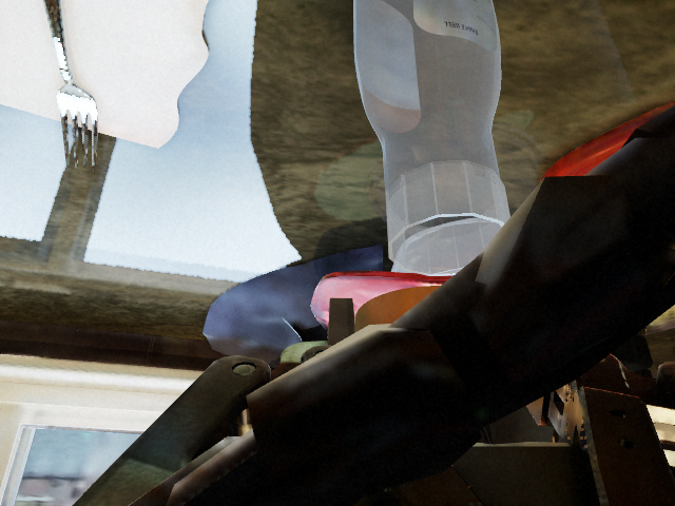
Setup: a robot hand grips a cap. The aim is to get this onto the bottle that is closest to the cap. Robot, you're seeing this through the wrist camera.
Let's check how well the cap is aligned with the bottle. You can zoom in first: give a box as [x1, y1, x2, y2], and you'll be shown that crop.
[290, 140, 570, 420]
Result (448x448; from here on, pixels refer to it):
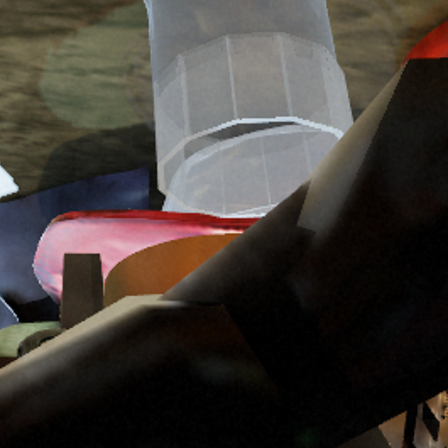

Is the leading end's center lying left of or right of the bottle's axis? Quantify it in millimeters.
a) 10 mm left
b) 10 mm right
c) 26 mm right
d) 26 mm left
a

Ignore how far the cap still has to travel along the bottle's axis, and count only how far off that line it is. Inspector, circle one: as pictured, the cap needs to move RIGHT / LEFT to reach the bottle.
Right

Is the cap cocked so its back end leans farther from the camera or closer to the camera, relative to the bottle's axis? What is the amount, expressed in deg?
0.0°

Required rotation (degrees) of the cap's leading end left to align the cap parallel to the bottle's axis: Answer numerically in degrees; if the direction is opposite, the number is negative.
0.2

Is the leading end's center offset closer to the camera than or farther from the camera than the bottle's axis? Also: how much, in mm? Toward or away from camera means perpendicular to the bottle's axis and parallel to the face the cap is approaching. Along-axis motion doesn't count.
4 mm farther
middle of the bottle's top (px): (256, 171)
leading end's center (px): (218, 283)
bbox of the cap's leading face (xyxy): [105, 232, 334, 322]
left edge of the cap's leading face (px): (105, 291)
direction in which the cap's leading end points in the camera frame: [0.01, -0.87, 0.50]
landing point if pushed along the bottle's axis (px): (209, 186)
